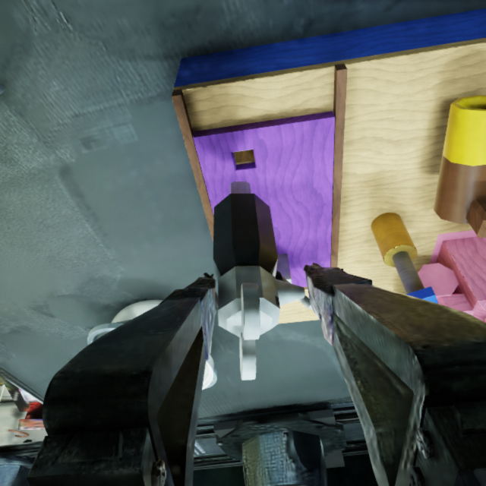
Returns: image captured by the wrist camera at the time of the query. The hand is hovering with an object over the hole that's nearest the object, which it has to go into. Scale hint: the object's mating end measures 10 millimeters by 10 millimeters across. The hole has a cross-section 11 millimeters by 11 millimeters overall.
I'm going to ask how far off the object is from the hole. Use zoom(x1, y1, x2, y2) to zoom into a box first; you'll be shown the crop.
zoom(160, 130, 300, 270)
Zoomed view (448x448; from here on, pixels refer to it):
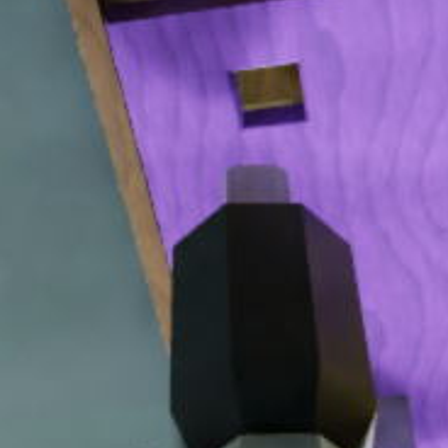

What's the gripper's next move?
Swing the object's tail end 2 degrees further from the camera, pivoting on its leading end. Twist it 10 degrees anticlockwise, as seen from its tail end. Shift the object 3.1 mm to the right and 5.0 mm nearer to the camera. Then guide it straight in.
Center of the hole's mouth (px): (269, 97)
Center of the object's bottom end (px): (254, 182)
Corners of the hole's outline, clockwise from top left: (230, 72), (299, 63), (307, 121), (241, 130)
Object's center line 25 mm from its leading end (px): (261, 277)
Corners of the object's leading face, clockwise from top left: (229, 161), (280, 161), (278, 202), (229, 203)
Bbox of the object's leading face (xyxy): [229, 161, 280, 203]
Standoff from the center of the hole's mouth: 17.2 mm
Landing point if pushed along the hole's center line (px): (252, 123)
